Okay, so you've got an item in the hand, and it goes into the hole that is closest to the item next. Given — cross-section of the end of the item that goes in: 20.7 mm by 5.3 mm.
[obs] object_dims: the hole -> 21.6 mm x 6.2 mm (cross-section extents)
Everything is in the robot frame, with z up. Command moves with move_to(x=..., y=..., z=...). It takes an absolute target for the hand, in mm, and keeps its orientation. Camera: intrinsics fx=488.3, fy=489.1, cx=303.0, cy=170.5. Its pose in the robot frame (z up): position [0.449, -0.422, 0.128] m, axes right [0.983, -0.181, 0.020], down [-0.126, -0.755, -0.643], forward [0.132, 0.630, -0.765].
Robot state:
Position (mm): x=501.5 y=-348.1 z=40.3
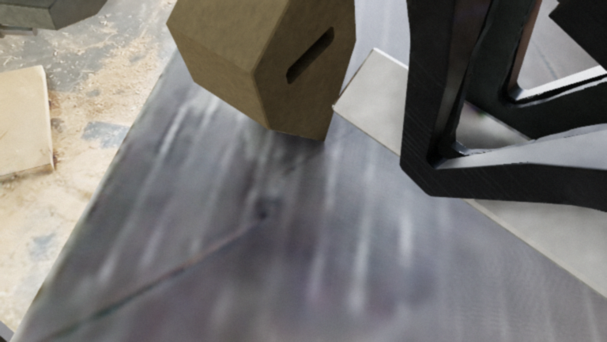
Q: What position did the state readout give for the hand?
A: x=501.5 y=-348.1 z=40.3

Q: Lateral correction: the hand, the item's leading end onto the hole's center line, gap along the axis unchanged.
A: move_to(x=501.9, y=-347.8, z=40.1)
